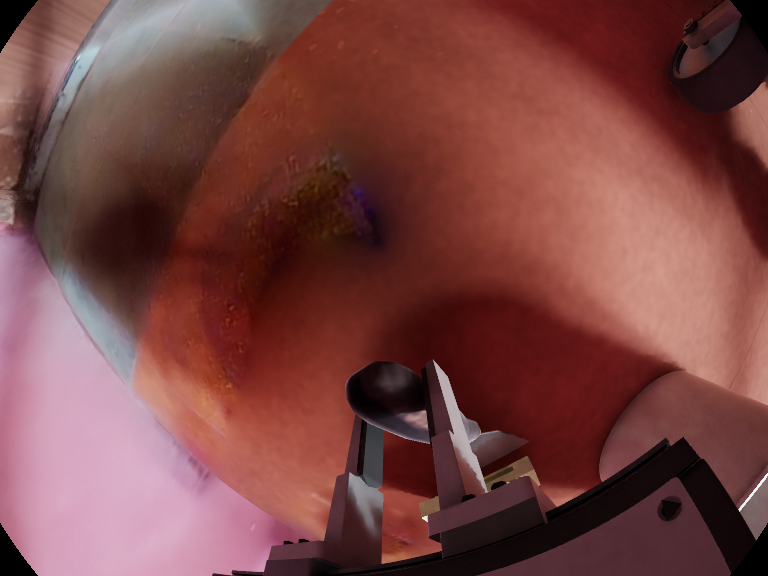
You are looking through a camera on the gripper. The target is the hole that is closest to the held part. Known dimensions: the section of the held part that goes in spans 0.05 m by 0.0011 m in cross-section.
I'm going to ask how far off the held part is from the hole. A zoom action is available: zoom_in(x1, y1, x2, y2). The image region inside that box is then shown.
zoom_in(370, 270, 630, 530)
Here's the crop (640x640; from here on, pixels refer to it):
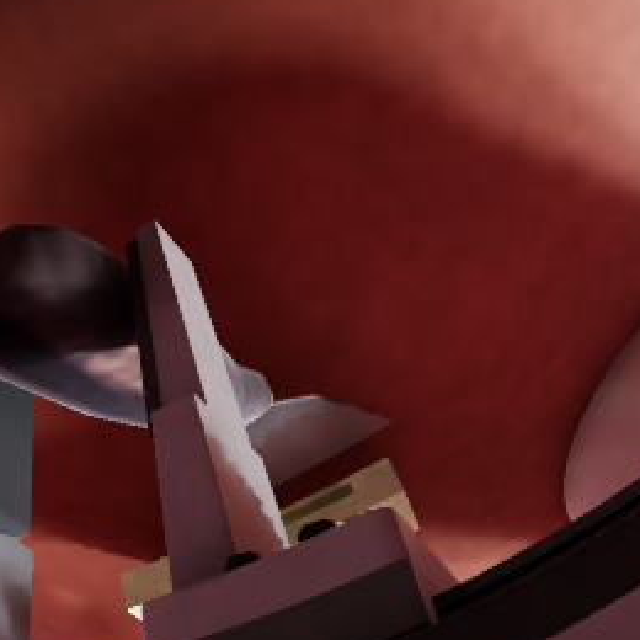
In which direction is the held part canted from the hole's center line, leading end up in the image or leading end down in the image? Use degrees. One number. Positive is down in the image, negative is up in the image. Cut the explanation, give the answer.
-17
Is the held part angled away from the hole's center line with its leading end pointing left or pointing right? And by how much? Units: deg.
right, 8°
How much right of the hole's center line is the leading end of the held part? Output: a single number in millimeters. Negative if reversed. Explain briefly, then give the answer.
Leading end at (330, 455), hole at (286, 519)
Gap along the axis ≈ 14.1 mm
Pushed straight in, it lands at (339, 471)
Its miss has a component of 63.6 px right
Scale that way ≈ 2.73 px/mm
Offset = 63.6 / 2.73 = 23.3 mm
So: 23.3
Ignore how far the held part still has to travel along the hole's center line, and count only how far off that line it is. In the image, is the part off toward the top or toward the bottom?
Top
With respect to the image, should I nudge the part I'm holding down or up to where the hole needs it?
down
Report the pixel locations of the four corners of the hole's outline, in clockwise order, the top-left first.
(218, 543), (351, 482), (356, 491), (221, 552)
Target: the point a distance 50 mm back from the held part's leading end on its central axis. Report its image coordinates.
(285, 434)
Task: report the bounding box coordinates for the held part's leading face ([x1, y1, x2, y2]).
[270, 420, 390, 488]
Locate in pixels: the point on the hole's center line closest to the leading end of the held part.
(276, 504)
